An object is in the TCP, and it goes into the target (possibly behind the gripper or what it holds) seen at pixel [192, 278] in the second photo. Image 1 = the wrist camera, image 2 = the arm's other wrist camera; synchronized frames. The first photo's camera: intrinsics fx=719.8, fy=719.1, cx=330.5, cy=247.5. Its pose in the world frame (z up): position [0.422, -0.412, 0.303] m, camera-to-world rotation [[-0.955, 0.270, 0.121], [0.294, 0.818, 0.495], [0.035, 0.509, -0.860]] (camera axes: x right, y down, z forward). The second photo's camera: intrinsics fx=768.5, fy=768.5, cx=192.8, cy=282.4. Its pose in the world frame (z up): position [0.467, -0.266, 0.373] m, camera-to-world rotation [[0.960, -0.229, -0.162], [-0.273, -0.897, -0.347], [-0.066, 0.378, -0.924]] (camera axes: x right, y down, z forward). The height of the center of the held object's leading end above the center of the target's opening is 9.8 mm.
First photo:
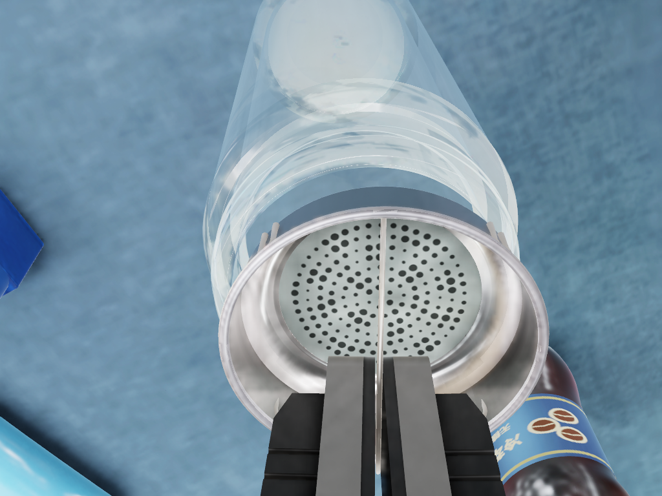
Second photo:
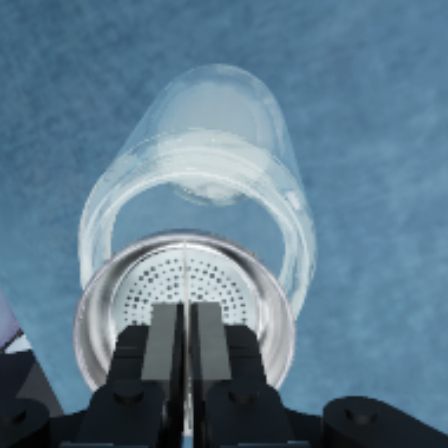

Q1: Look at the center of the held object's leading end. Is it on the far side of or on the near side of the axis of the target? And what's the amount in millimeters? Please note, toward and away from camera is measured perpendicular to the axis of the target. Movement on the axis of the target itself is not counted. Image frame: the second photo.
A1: far side, 6.1 mm

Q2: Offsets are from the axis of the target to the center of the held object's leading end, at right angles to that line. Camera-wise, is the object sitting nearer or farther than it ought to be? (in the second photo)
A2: farther

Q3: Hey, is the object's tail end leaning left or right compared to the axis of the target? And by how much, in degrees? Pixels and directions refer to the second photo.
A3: right, 3°

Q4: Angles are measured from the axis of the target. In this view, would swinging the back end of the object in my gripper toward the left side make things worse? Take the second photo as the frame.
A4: No

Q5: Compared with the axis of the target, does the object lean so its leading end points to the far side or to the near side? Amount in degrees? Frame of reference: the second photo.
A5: far side, 2°
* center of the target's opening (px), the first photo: x=367, y=293
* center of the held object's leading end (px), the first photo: x=379, y=296
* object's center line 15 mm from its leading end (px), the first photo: x=381, y=353
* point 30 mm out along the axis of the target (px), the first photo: x=382, y=402
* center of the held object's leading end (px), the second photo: x=185, y=315
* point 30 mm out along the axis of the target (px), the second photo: x=183, y=328
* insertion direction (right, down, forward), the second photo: [0.07, -0.38, 0.92]
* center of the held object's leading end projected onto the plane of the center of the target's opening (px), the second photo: x=187, y=299
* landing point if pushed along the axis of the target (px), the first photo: x=374, y=267

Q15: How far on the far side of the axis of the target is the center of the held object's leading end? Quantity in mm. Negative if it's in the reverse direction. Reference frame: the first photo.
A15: -5.8

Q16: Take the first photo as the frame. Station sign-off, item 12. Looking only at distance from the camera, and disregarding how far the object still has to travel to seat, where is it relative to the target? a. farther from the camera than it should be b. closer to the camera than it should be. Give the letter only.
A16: b
